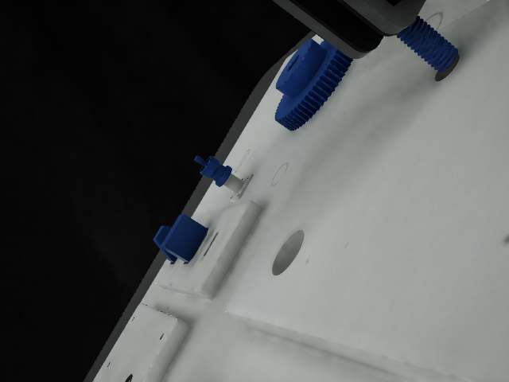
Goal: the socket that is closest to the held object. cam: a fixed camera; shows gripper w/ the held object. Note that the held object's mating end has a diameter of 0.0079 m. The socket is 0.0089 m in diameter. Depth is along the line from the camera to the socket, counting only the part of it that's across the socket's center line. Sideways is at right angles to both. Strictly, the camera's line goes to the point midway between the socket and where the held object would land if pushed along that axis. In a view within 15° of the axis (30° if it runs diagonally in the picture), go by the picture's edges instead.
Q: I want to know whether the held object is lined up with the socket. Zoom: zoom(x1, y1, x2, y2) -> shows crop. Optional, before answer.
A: zoom(400, 0, 500, 100)
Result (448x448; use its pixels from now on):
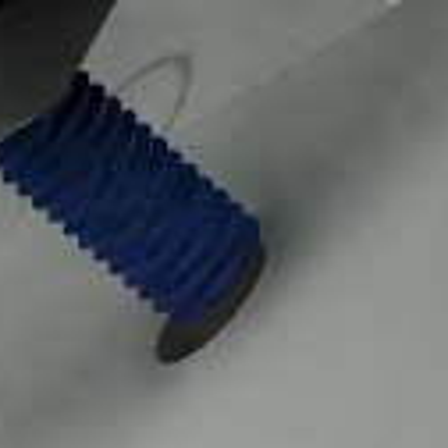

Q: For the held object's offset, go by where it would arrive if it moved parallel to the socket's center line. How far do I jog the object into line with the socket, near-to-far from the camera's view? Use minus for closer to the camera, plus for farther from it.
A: +1.5 mm

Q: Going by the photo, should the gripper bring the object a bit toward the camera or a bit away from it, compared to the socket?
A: A bit away from the camera, 1.5 mm.

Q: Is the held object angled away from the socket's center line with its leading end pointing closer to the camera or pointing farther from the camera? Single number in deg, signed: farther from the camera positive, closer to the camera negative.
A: -2
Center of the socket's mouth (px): (208, 301)
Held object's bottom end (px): (214, 273)
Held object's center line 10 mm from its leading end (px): (95, 170)
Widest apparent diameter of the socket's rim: 152 px
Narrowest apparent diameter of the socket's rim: 51 px
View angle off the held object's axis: 72 degrees
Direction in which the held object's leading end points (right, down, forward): [0.79, 0.58, 0.21]
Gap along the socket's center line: 1.5 mm
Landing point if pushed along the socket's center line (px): (232, 287)
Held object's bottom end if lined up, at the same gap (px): (190, 287)
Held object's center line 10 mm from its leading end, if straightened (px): (93, 176)
